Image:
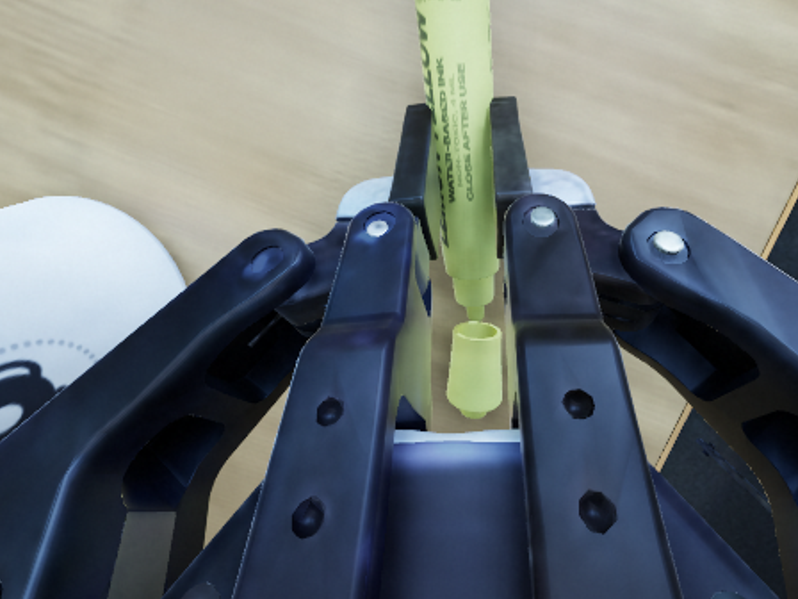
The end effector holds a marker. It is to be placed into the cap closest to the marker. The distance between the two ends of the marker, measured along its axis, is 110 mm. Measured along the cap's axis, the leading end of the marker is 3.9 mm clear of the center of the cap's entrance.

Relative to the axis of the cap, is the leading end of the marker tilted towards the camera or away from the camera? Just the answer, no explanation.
Away
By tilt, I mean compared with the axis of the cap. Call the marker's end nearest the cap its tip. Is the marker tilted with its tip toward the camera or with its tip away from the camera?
It's tilted 13° with its tip away from the camera.
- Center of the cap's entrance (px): (477,330)
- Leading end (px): (476,322)
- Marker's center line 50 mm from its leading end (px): (464,167)
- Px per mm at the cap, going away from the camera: 1.2
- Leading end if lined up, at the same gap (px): (477,318)
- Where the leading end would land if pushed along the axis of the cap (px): (475,333)
